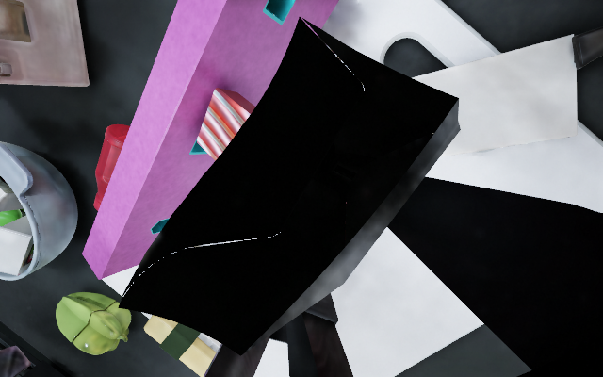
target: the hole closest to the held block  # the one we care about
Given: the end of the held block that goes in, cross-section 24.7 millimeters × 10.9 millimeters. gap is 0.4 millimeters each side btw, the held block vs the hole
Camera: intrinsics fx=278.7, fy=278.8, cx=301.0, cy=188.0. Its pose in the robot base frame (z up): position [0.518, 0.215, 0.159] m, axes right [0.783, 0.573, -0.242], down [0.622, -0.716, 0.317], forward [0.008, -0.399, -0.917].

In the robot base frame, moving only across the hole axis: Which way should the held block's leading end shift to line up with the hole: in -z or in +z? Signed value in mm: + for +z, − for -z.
-5.4
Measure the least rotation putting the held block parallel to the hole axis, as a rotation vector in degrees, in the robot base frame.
[2, 6, -7]
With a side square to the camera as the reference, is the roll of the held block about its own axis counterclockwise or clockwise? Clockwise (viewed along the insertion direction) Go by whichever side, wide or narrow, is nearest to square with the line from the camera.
counterclockwise
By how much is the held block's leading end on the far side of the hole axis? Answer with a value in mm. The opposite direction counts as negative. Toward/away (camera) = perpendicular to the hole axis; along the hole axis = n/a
-8.9
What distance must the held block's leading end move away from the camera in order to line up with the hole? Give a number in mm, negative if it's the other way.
8.9
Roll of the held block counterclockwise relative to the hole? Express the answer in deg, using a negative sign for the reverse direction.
2
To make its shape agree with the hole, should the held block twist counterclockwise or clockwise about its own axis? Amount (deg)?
clockwise, 2 deg
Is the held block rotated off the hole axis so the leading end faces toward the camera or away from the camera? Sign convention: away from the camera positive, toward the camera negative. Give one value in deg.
9
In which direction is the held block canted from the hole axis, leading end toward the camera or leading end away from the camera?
away
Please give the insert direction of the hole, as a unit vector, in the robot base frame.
[-0.96, 0.00, -0.29]
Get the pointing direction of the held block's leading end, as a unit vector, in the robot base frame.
[-0.91, -0.12, -0.39]
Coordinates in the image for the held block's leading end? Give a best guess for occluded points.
(215, 116)
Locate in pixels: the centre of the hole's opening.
(213, 129)
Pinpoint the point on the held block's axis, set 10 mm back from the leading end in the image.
(230, 129)
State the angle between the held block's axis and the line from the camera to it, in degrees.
45 deg
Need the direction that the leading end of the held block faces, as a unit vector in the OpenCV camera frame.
[-0.69, -0.60, 0.40]
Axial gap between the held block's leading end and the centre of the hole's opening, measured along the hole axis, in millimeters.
2.5 mm
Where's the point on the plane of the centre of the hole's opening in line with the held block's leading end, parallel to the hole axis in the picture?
(212, 112)
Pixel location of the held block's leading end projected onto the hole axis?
(216, 133)
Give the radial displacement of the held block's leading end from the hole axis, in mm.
10.1 mm
